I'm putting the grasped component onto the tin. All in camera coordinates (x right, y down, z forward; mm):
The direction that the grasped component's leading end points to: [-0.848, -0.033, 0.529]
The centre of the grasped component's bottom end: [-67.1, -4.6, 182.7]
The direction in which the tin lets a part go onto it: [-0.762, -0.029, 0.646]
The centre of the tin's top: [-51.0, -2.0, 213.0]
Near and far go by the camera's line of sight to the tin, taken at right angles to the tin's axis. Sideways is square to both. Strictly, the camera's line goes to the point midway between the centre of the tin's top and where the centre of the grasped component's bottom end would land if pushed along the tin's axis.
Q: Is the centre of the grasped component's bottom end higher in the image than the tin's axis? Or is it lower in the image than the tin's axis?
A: Higher
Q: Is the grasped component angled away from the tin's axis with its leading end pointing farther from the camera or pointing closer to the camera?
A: Closer
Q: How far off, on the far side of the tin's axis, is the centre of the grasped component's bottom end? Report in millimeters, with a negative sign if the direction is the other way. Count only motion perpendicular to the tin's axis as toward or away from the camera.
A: -33.6
